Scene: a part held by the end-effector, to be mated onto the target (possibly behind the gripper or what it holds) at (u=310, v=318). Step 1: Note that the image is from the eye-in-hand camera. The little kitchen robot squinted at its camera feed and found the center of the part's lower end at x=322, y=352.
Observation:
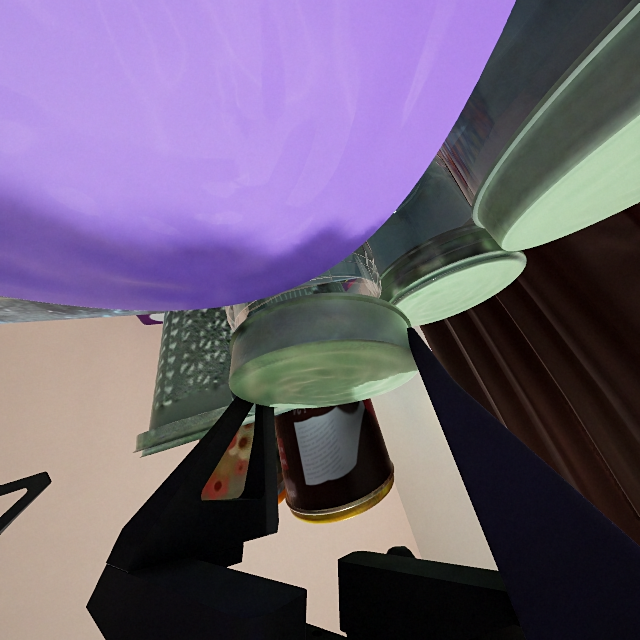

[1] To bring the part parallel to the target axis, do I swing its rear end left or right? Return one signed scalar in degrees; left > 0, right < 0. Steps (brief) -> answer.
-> Leading end at x=322, y=352
10 mm back along its center line: x=324, y=369
If it were straight, that would be at x=327, y=370
The difference has a component of 2.5 px left
At about 1.83 px/mm, that's 2.5 / 1.83 = 1.4 mm
Its rear end leans asin(1.4 / 10) = 8° that way, so its leading end points right
Answer: -8

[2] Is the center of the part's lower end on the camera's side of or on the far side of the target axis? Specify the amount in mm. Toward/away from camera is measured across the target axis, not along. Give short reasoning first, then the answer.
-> Leading end at x=322, y=352, target at x=310, y=318
Gap along the axis ≈ 22.2 mm
Pushed straight on, it lands at x=312, y=317
Its miss has a component of 0.3 px towards the camera
Scale that way ≈ 0.55 px/mm
Offset = 0.3 / 0.55 = 0.5 mm
Answer: Camera's side, 0.5 mm

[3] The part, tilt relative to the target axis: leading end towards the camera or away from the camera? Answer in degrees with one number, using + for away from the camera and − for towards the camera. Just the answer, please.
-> 18
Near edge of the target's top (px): x=300, y=282
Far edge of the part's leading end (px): x=327, y=380
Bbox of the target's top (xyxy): [231, 276, 381, 342]
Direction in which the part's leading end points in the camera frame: [-0.10, -0.80, 0.59]
